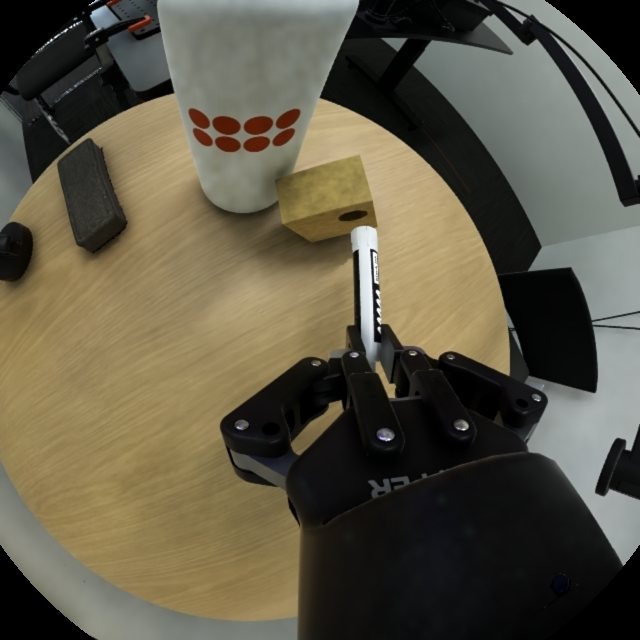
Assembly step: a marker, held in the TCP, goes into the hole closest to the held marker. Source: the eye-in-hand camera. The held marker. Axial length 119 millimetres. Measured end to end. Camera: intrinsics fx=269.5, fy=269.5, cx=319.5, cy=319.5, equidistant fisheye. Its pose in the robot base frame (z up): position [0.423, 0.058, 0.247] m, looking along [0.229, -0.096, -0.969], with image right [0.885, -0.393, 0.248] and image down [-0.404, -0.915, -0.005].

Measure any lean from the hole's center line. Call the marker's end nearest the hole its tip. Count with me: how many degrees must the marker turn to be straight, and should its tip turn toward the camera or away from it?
19 degrees, toward the camera.

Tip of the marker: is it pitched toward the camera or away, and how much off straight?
Away, 19°

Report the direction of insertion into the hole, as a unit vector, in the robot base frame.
[0.22, 0.98, 0.00]

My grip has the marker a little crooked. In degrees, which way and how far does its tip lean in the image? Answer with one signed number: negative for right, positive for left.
-8°

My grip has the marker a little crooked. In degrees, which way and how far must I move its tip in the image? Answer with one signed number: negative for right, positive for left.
8°

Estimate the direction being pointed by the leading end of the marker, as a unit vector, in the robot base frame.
[0.47, 0.85, -0.23]

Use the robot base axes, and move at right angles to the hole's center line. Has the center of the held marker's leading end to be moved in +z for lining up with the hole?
No

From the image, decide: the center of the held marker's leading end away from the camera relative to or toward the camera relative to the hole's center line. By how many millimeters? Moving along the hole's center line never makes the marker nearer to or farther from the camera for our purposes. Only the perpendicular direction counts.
Can't tell exactly from this view: probably between 9.0 mm toward and 2.0 mm away. I'd look again from closer, or from another side.
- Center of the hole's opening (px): (352, 216)
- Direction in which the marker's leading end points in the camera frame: [0.02, -0.97, 0.25]
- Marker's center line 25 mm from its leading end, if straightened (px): (371, 265)
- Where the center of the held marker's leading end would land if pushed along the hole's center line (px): (359, 212)
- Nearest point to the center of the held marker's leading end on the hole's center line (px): (357, 235)
